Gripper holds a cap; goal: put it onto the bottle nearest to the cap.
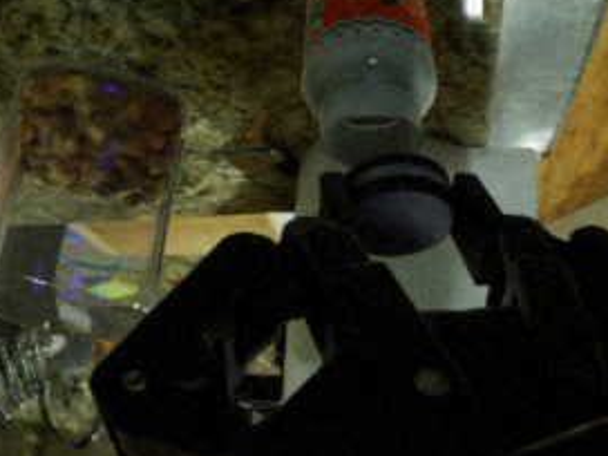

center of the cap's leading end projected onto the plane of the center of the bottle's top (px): (392, 157)
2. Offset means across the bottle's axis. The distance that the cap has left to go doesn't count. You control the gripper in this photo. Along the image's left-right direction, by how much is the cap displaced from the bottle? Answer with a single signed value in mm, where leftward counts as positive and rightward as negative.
-7.2 mm
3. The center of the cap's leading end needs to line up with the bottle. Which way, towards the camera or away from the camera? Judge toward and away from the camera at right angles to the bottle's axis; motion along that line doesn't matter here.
towards
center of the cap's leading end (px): (393, 192)
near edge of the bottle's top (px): (368, 110)
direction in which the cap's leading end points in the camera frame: [0.01, -0.77, 0.64]
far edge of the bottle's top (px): (373, 170)
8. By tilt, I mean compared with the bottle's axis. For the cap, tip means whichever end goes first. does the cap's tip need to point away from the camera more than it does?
no
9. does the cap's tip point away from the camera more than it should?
yes
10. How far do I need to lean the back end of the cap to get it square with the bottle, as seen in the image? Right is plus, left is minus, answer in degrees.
-4°
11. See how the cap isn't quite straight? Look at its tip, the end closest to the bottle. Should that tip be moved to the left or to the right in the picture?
Right
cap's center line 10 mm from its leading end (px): (396, 214)
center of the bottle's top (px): (371, 142)
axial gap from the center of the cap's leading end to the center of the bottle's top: 14.3 mm
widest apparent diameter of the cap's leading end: 114 px
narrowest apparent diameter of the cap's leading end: 73 px
